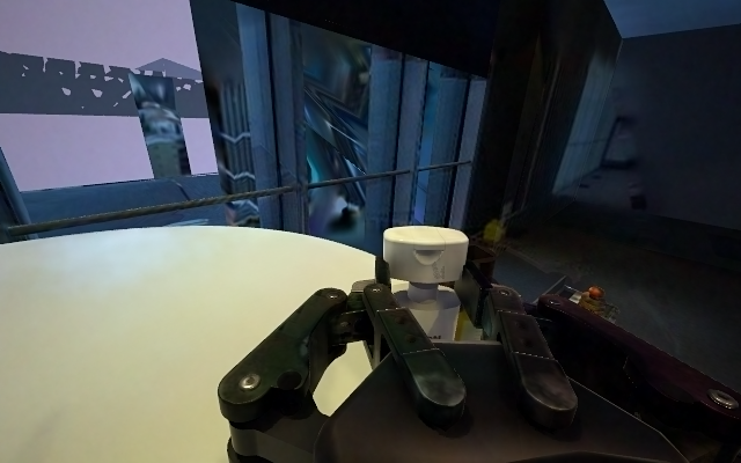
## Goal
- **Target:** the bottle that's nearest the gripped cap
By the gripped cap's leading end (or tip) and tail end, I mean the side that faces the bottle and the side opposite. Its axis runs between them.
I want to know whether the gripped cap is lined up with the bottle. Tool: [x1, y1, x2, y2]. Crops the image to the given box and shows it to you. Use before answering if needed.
[360, 210, 480, 330]
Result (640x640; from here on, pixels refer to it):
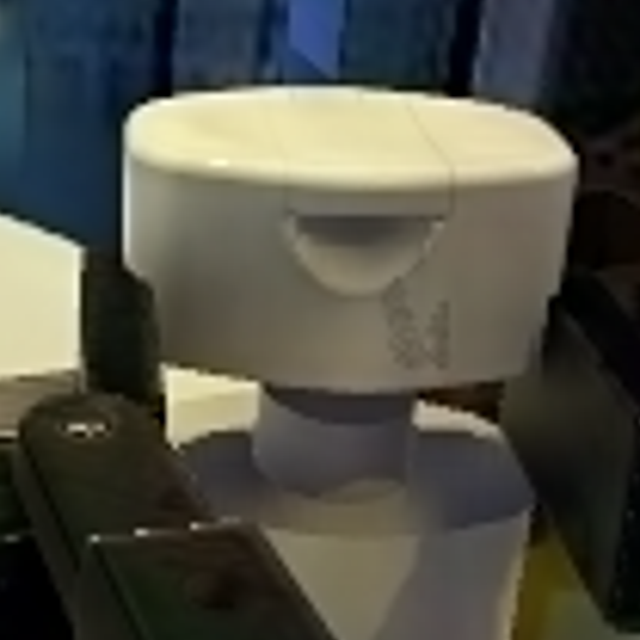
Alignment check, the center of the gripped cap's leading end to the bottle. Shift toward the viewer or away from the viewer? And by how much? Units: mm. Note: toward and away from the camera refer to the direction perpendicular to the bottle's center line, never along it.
away, 4.2 mm
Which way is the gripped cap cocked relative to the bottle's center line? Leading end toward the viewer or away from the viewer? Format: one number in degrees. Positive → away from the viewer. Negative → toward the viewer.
-2.9
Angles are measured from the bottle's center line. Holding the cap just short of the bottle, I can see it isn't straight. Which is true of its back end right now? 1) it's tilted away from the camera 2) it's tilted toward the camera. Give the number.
1
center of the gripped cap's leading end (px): (330, 326)
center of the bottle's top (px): (338, 380)
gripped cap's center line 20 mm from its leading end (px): (344, 156)
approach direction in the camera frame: [-0.03, 0.93, 0.36]
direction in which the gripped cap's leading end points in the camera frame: [-0.02, 0.95, 0.31]
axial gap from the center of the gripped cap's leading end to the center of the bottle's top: 9.1 mm
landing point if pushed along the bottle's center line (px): (322, 397)
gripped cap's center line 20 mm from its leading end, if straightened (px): (347, 159)
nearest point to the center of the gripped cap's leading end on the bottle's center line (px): (346, 310)
